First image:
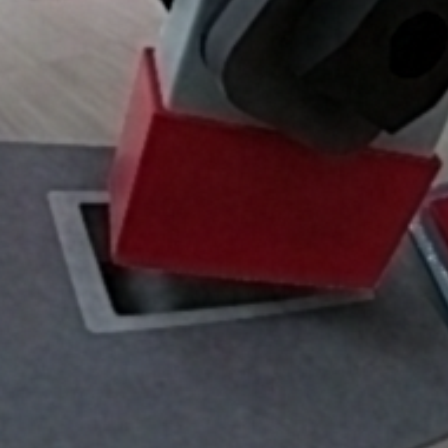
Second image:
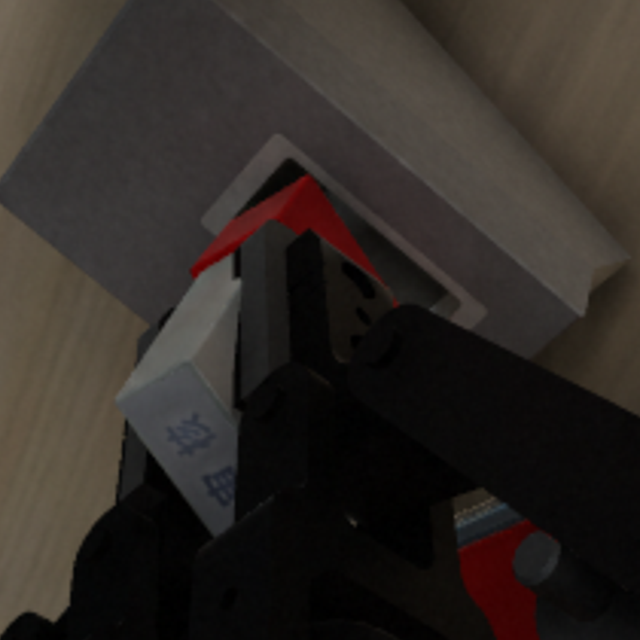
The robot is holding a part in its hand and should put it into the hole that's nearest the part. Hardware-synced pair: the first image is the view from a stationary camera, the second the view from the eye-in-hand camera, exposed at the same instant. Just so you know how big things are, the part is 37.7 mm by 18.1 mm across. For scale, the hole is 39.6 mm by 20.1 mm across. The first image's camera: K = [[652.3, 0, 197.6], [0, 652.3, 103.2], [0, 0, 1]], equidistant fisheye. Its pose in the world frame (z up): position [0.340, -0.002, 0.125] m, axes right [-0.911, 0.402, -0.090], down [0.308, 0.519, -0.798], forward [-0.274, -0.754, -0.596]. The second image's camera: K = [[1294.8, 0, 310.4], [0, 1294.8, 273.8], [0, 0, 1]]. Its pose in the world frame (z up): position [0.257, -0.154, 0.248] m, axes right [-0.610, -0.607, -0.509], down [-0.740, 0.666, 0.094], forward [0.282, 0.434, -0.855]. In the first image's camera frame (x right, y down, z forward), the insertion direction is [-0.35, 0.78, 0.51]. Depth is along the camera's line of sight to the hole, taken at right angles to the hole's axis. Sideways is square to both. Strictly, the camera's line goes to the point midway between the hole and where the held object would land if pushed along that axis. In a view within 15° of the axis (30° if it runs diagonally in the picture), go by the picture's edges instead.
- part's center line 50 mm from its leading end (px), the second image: [254, 426]
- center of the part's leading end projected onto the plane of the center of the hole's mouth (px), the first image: [227, 260]
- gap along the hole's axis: 5.1 mm
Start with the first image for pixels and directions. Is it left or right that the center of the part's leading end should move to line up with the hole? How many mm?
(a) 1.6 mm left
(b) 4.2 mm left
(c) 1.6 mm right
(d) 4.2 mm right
a
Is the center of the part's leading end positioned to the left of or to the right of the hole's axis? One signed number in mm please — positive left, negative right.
-1.6
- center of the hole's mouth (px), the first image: [220, 250]
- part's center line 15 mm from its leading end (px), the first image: [276, 149]
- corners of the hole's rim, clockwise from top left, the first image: [76, 201], [296, 200], [352, 290], [115, 317]
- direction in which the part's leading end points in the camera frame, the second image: [0.22, -0.37, 0.90]
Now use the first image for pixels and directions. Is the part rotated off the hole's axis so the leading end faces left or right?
right
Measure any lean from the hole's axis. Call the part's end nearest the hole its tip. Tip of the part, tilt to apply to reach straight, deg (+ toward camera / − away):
-4°
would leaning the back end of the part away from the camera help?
no
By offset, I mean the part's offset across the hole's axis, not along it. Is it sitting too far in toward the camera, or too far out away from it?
Too far in toward the camera
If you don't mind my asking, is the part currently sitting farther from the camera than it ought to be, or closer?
closer
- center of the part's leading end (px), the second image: [328, 287]
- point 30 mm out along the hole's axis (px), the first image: [312, 87]
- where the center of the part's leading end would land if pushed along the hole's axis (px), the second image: [336, 273]
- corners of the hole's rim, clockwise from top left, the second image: [288, 155], [464, 303], [391, 369], [223, 229]
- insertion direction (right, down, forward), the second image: [0.27, -0.48, 0.84]
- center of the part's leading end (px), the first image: [241, 237]
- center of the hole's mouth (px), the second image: [342, 265]
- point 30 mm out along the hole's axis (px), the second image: [293, 357]
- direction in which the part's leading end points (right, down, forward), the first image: [-0.27, 0.86, 0.43]
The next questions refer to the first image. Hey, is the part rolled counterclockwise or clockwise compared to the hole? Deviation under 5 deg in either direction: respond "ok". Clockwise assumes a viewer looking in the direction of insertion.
clockwise
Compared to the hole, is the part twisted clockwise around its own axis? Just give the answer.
yes
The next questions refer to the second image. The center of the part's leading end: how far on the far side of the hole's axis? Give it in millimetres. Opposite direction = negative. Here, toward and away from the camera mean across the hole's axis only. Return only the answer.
+2.0
